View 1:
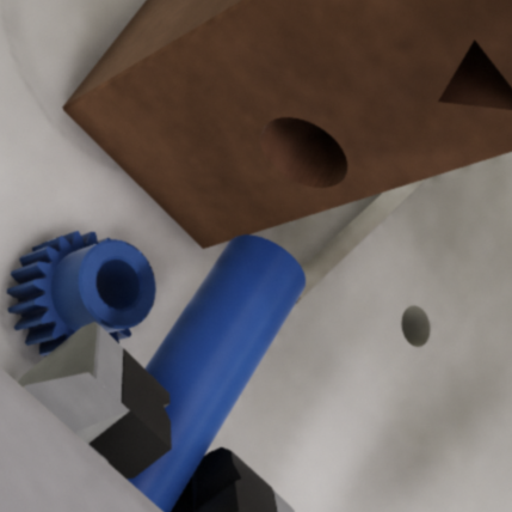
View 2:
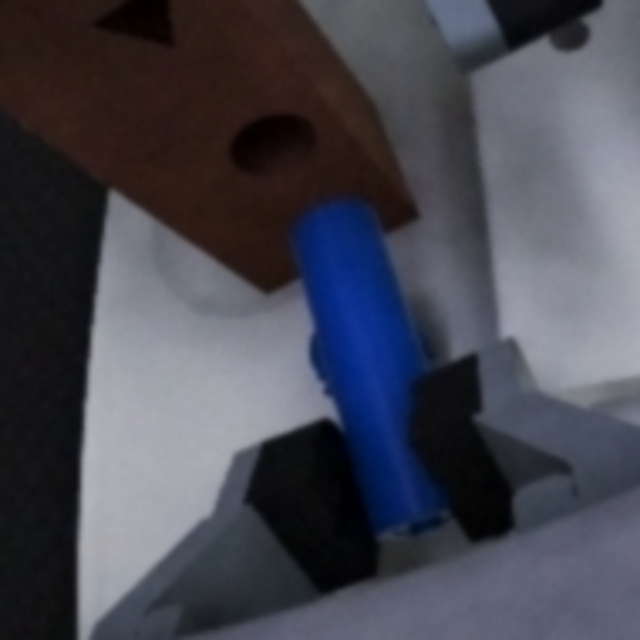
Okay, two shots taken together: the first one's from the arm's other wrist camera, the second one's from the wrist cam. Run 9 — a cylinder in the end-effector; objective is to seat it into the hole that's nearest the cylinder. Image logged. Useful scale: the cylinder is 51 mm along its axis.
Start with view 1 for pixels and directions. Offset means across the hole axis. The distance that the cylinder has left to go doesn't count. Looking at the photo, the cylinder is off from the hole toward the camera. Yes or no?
No
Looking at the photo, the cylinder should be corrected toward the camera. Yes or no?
Yes
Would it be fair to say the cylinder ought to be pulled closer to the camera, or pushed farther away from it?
pulled
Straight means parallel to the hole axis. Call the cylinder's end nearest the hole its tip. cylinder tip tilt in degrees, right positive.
2
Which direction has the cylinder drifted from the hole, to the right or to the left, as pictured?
It has drifted to the right.
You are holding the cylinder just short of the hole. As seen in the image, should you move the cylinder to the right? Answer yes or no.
No
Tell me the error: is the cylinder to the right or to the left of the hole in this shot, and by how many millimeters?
To the right, 4.2 millimeters
